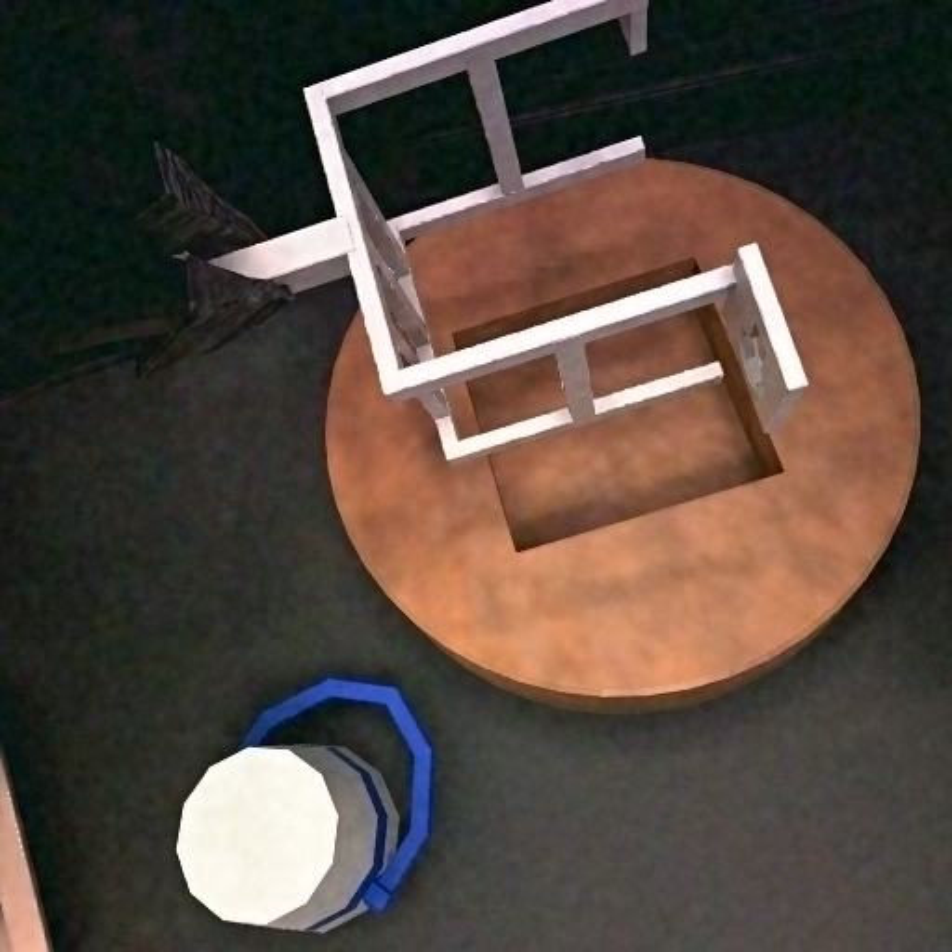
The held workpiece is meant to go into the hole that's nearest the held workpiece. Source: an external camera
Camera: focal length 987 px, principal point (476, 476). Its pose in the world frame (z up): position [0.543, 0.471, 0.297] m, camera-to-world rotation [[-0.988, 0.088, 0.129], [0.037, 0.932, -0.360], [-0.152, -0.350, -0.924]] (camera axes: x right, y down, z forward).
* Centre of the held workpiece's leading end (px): (547, 304)
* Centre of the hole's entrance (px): (608, 398)
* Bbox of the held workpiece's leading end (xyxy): [386, 147, 721, 466]
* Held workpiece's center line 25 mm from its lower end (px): (538, 268)
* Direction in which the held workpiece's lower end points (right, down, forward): [0.16, 0.18, 0.97]
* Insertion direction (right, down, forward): [0.15, 0.35, 0.92]
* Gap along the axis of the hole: 34.1 mm
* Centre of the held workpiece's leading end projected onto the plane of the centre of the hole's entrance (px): (557, 363)
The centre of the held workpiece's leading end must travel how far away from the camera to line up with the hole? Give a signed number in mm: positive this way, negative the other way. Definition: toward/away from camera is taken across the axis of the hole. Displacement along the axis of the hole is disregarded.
-13.4
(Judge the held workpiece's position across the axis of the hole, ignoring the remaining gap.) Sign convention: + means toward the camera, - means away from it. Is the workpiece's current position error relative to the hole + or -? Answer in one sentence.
The error is -.
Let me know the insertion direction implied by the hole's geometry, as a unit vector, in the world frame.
[0.00, 0.00, -1.00]
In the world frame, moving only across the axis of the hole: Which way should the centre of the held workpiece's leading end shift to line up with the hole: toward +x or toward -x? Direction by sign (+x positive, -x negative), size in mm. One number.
-14.1
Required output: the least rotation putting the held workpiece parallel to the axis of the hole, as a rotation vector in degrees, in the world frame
[10, -1, 0]
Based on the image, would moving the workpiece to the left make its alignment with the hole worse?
Yes
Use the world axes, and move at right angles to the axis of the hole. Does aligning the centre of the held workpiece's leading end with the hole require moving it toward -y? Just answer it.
No
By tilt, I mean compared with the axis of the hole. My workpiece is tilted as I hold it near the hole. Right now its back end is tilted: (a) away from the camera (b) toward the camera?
b
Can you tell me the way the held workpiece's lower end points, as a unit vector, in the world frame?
[-0.01, -0.18, -0.98]
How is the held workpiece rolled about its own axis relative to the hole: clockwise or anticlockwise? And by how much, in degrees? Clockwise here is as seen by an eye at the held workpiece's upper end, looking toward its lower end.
1° clockwise
